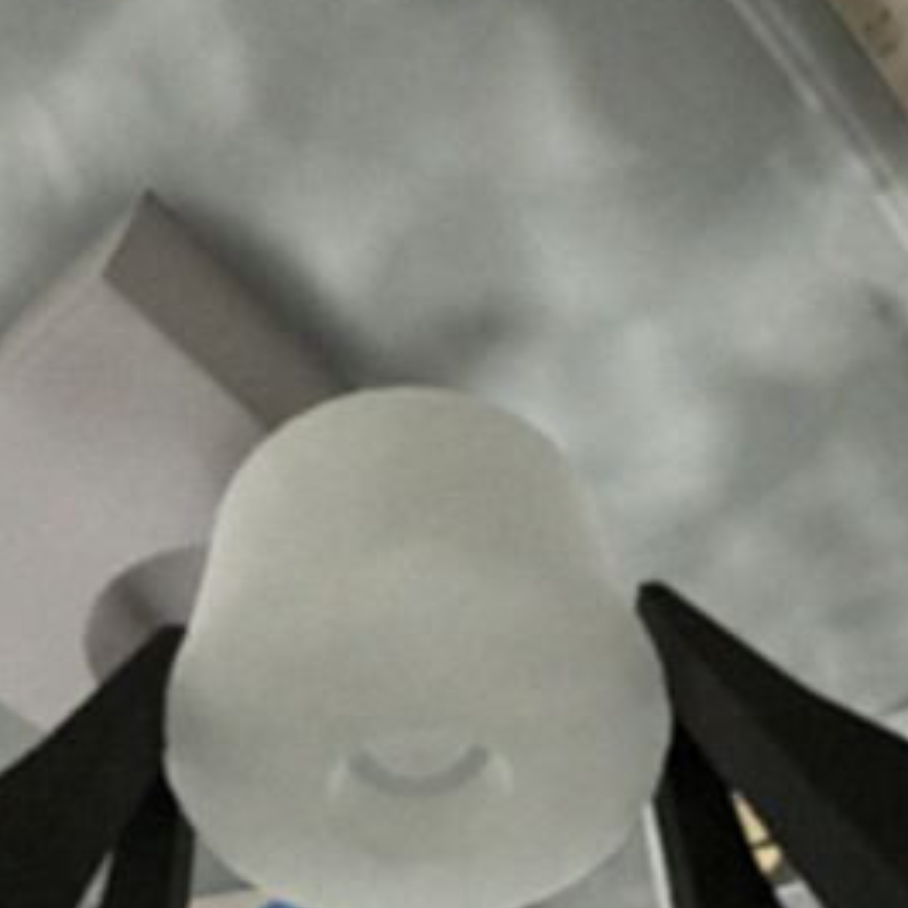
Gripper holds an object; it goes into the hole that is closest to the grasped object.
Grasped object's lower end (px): (407, 566)
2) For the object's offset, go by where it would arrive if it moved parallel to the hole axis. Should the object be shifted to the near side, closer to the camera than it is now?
No
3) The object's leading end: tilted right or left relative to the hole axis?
Right
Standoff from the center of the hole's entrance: 15 mm
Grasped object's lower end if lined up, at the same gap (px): (234, 727)
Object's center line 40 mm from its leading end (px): (418, 753)
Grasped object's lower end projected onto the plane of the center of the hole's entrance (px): (402, 504)
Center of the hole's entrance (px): (241, 664)
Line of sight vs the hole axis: 47°
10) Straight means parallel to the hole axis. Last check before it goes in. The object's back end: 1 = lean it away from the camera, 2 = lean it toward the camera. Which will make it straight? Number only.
1
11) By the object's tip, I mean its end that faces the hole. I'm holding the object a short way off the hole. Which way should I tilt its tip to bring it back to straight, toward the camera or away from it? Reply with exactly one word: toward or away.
toward
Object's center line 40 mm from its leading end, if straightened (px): (426, 785)
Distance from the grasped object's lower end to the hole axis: 48 mm
